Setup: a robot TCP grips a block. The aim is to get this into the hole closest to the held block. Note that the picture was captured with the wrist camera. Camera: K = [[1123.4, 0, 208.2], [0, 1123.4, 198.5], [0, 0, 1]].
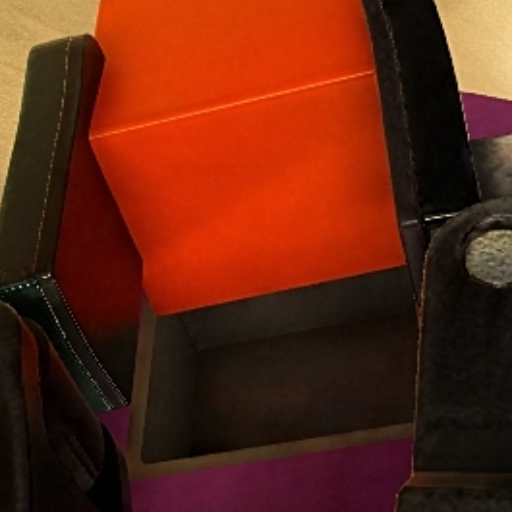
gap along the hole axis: 11 mm
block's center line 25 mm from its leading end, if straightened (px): [224, 46]
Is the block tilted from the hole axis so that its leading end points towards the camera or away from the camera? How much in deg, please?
0°
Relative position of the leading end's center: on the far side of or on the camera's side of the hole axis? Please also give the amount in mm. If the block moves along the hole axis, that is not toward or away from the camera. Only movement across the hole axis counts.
far side, 11 mm
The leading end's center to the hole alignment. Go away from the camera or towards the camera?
towards
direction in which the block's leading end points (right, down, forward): [0.28, 0.75, 0.60]
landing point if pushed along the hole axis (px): [301, 268]
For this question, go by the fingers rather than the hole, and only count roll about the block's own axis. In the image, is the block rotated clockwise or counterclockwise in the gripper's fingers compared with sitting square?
counterclockwise
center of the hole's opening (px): [280, 336]
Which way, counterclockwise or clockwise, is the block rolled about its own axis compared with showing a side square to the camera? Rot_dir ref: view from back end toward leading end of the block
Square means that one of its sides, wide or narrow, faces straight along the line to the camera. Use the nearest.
clockwise
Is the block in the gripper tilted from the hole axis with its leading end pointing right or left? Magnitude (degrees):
left, 1°
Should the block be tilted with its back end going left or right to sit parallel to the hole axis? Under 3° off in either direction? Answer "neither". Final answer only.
neither
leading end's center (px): [280, 208]
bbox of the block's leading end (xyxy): [154, 110, 426, 321]
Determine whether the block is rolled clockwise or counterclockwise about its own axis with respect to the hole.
counterclockwise
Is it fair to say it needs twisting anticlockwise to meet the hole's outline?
No
